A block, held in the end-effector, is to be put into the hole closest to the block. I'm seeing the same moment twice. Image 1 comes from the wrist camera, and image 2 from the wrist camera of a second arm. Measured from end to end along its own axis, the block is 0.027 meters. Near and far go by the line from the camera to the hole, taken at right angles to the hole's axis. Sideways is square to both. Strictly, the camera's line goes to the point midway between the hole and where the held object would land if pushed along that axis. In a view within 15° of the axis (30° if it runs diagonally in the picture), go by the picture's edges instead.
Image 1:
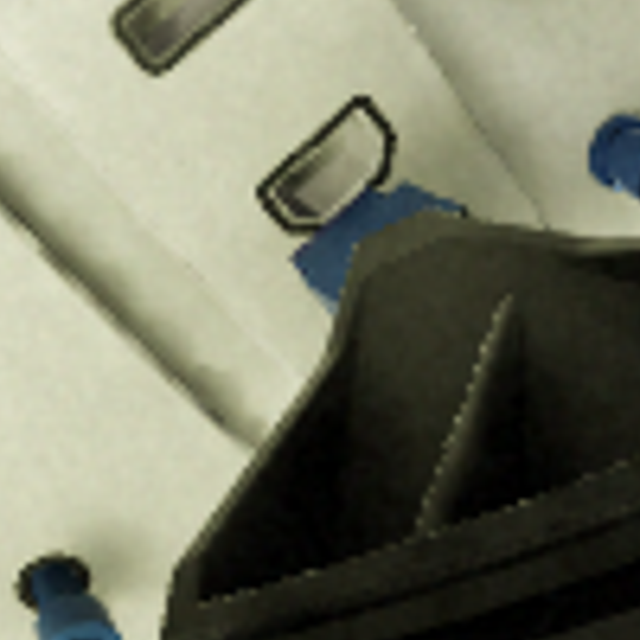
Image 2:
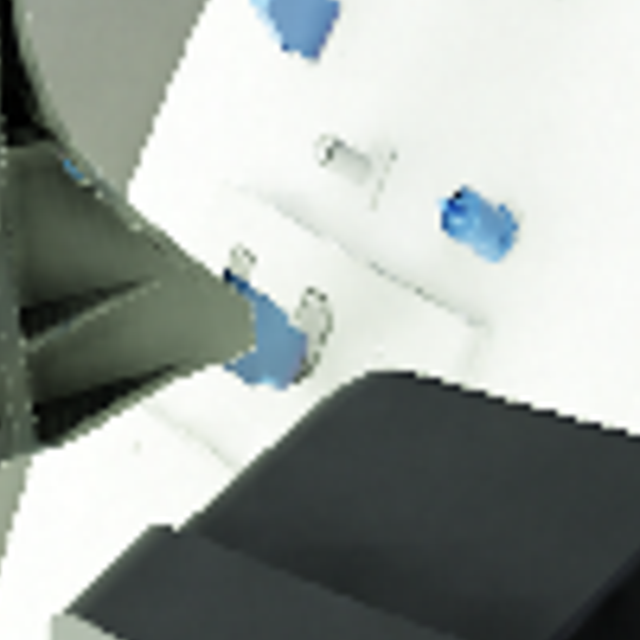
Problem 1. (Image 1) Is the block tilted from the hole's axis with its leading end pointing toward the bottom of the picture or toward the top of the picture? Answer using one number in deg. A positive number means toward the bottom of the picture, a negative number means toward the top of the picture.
6
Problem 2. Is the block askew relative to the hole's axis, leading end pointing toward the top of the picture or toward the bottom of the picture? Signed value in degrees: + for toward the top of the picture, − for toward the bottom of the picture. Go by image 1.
-6
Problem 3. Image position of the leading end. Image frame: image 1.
[340, 239]
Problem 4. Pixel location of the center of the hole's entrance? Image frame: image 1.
[333, 173]
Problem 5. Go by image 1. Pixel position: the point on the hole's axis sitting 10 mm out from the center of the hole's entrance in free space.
[362, 194]
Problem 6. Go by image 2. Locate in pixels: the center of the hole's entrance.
[306, 338]
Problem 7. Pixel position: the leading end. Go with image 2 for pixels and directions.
[291, 361]
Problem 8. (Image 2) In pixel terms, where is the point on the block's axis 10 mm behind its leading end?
[263, 343]
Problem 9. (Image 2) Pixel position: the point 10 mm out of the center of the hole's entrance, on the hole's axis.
[279, 325]
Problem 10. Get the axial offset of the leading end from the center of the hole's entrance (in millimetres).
6.7 mm
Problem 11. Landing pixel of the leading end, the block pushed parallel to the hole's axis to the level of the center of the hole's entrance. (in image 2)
[309, 369]
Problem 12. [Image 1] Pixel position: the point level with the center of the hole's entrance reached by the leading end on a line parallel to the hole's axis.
[322, 223]
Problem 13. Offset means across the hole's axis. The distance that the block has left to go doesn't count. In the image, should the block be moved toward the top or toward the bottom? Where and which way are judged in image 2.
Top
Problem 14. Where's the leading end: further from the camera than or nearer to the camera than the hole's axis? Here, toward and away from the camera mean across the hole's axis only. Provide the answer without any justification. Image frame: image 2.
Nearer
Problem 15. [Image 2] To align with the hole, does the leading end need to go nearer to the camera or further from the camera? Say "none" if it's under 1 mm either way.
Further
